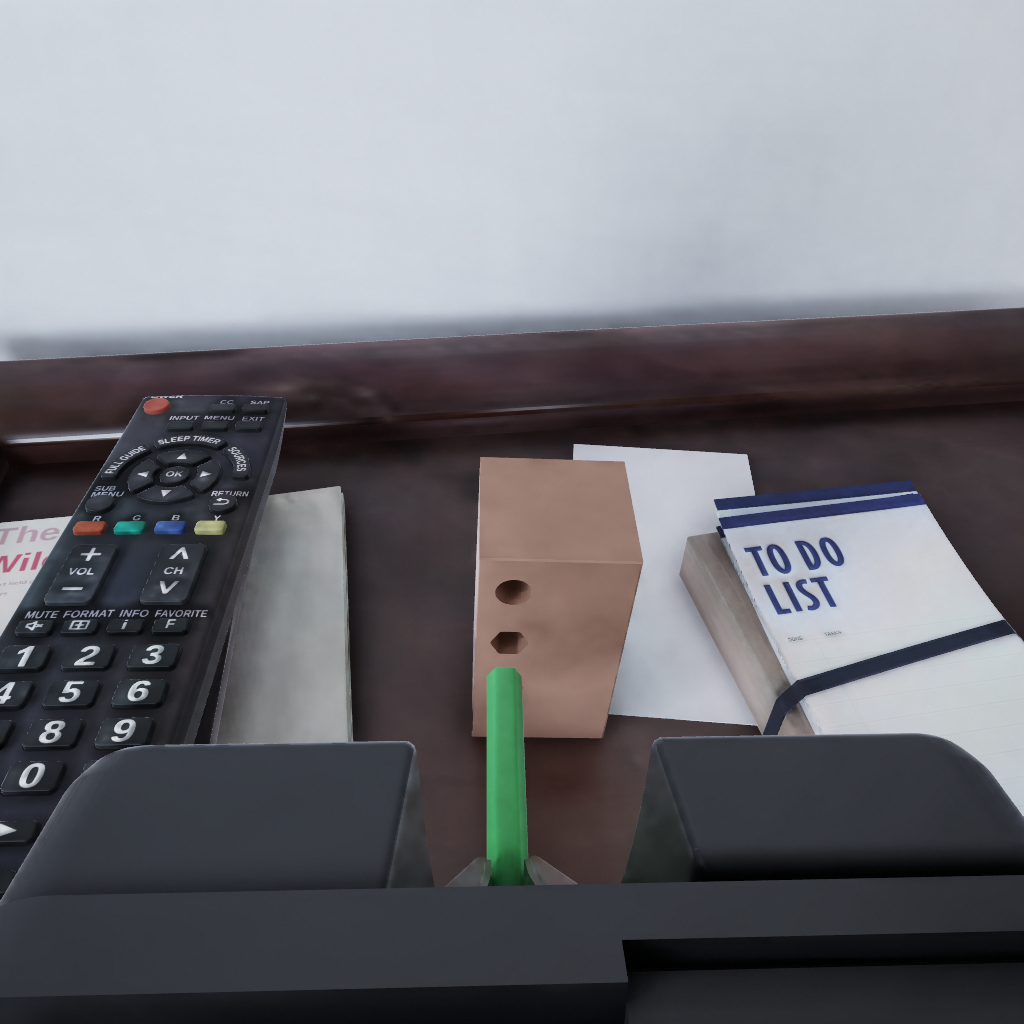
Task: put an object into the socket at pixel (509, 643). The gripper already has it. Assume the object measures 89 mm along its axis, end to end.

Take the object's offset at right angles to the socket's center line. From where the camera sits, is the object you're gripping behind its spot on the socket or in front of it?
In front

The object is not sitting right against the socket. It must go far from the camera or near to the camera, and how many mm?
Far from the camera, by 15.0 mm.

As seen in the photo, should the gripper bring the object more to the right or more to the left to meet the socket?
It should bring it more to the right.
